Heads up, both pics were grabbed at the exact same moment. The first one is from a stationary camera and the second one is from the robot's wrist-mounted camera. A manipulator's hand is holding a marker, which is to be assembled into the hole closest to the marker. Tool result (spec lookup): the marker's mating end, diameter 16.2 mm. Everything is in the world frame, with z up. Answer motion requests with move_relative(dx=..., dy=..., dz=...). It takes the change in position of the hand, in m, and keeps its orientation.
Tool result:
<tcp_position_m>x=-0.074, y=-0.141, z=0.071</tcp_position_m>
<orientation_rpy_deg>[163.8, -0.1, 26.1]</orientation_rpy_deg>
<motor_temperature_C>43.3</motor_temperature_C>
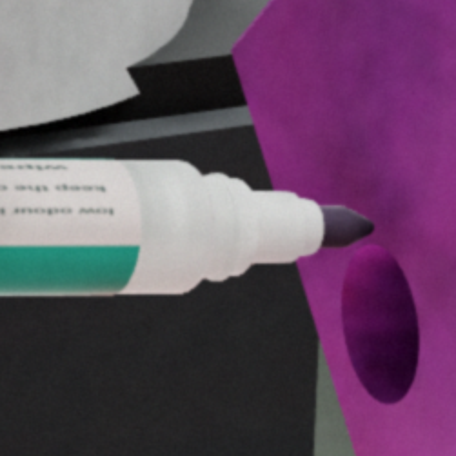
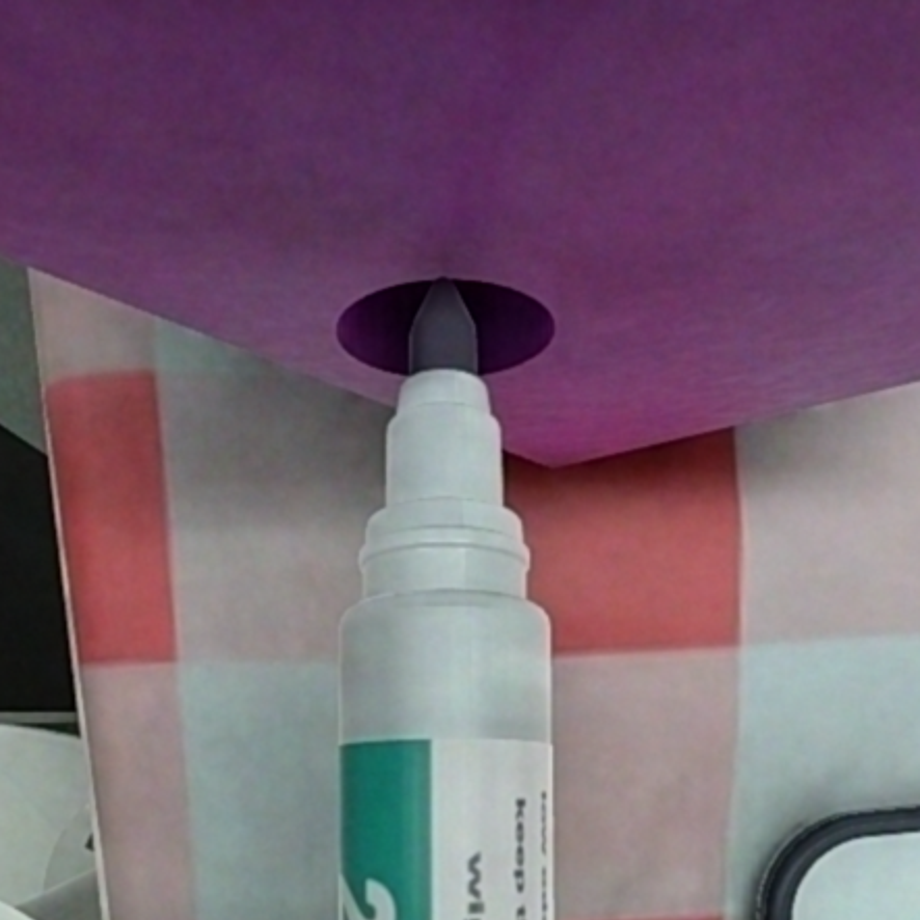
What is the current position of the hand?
x=-0.074, y=-0.141, z=0.071
